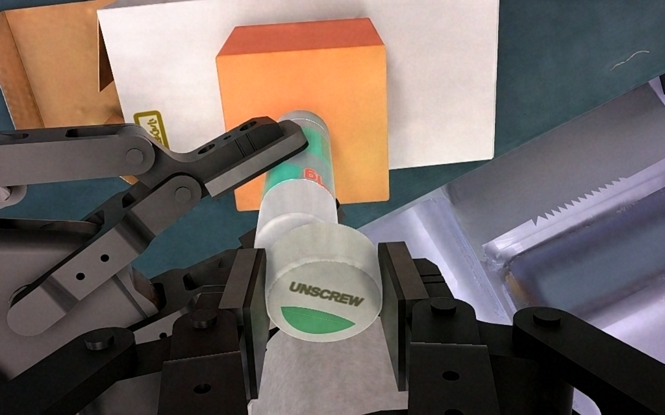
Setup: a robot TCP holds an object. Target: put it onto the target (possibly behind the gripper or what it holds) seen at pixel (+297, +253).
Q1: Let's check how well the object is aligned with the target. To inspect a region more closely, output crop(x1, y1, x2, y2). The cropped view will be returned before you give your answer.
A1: crop(200, 160, 430, 390)
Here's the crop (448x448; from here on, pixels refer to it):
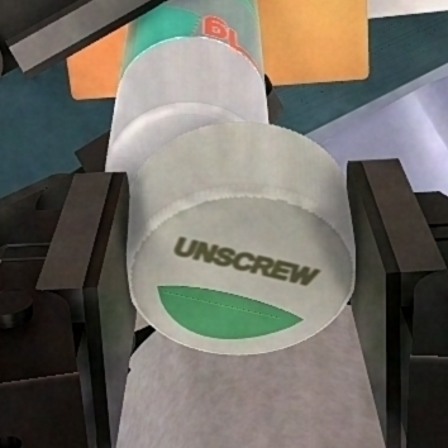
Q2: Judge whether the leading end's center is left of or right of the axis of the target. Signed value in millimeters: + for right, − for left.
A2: 7.2
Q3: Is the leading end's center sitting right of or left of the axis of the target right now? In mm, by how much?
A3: right, 7.2 mm
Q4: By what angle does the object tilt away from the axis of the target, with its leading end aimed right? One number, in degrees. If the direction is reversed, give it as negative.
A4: -1
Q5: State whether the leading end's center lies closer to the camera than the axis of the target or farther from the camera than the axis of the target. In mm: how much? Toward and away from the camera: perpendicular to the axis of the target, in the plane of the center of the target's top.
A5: farther, 1.5 mm
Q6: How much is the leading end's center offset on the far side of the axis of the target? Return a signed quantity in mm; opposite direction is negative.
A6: 1.5
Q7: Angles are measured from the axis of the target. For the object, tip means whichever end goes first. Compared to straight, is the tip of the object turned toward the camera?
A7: Yes
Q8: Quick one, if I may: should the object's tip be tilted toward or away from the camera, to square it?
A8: Away
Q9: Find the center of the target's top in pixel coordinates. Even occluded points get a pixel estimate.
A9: [189, 181]
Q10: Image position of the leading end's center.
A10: [239, 208]
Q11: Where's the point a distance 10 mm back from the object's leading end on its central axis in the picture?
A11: [241, 258]
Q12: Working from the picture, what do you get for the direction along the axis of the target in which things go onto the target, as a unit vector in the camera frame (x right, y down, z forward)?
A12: [-0.03, -0.45, 0.89]
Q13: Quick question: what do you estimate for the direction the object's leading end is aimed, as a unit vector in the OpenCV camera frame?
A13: [-0.04, -0.60, 0.80]
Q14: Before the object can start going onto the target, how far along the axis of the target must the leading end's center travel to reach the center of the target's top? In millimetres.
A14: 5.0 mm
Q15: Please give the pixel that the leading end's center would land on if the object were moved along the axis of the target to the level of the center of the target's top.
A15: [238, 190]
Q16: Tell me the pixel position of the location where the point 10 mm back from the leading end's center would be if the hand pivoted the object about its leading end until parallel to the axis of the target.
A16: [240, 248]
